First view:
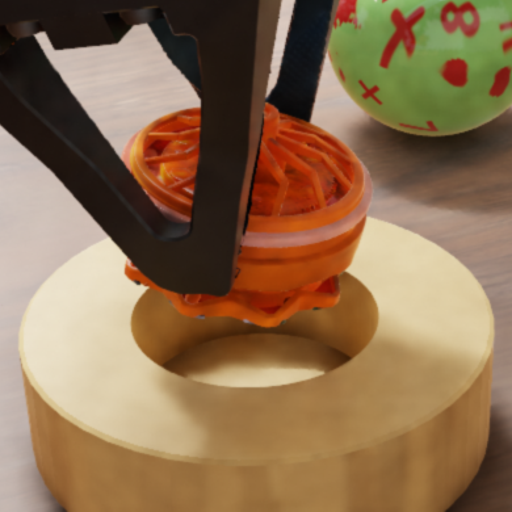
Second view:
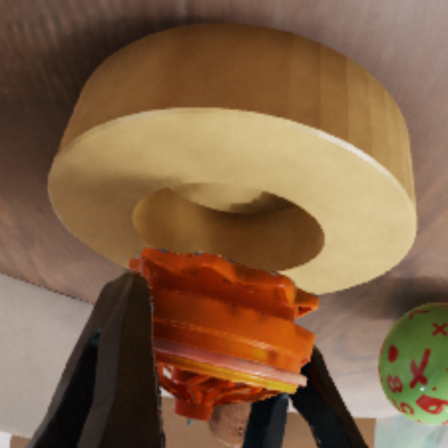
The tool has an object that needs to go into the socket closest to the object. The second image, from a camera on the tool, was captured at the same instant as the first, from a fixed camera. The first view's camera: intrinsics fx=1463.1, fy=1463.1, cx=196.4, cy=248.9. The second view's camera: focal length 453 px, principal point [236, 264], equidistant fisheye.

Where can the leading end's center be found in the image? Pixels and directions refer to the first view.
[233, 258]
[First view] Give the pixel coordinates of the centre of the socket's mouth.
[254, 314]
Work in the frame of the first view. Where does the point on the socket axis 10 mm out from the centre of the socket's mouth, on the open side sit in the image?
[252, 275]
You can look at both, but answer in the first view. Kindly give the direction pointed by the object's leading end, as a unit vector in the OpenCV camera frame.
[-0.11, 0.83, 0.54]
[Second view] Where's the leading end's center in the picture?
[223, 281]
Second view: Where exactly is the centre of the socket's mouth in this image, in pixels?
[227, 236]
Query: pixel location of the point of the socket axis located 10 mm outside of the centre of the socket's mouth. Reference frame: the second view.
[223, 269]
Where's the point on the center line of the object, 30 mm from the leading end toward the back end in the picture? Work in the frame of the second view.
[196, 395]
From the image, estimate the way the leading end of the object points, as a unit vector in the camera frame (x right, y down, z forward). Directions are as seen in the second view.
[0.22, -0.94, 0.25]
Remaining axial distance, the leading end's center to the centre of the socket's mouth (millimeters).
14.7 mm
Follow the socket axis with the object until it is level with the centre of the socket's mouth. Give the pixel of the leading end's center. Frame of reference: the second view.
[230, 230]
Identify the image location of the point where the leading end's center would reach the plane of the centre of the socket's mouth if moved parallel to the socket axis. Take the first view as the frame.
[236, 317]
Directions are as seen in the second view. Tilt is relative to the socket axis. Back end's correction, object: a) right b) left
a
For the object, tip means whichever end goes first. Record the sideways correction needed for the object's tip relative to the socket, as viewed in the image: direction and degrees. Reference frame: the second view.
Left, 6°
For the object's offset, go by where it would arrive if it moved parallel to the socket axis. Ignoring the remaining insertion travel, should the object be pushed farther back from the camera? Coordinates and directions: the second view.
Yes.
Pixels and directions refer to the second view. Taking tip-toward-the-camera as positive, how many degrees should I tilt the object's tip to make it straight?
-8 degrees
